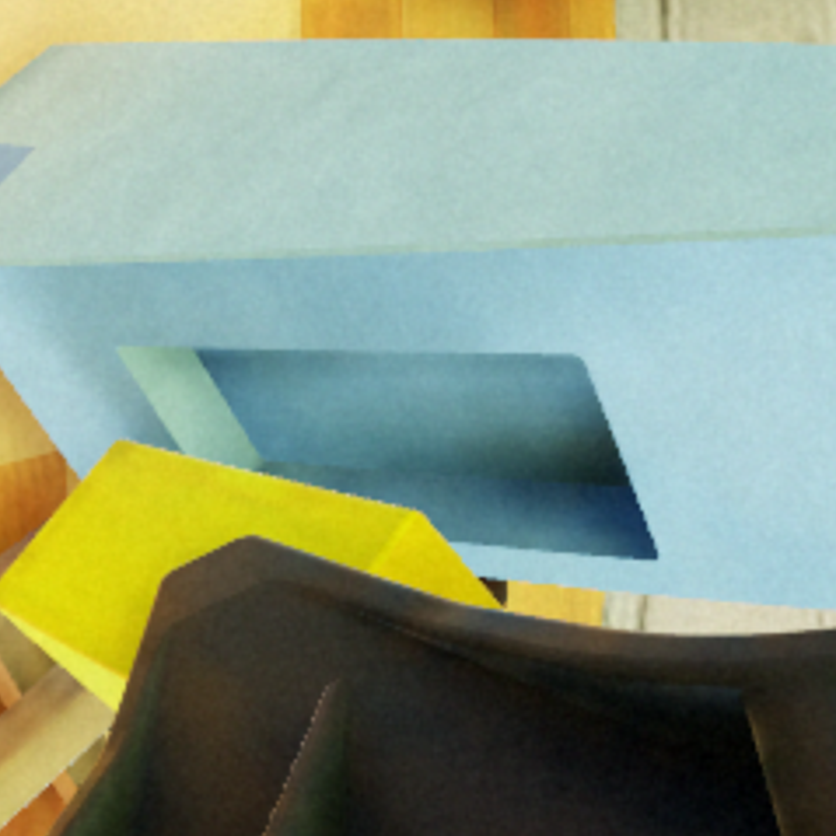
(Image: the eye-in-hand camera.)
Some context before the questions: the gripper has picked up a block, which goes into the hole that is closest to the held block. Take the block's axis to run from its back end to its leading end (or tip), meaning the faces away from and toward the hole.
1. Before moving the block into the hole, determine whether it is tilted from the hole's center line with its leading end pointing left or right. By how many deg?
5° right
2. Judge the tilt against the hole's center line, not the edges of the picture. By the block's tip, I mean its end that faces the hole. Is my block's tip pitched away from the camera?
No.
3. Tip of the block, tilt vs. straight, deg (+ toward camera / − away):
13°
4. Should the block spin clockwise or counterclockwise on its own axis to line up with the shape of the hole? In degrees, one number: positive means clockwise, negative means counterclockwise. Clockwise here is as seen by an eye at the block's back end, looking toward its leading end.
9
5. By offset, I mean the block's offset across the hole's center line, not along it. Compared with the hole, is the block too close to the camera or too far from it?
Too far
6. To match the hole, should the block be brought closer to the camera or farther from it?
Closer
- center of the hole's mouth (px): [372, 450]
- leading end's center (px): [315, 542]
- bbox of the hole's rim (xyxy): [112, 345, 661, 561]
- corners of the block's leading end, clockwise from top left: [117, 433], [421, 505], [557, 667], [245, 565]
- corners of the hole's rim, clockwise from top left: [112, 345], [581, 354], [661, 561], [225, 515]
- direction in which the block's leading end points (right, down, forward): [0.59, -0.69, 0.41]
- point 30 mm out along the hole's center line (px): [245, 661]
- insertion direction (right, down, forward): [0.48, -0.63, 0.61]
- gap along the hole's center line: 7.4 mm
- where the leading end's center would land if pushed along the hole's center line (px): [343, 495]
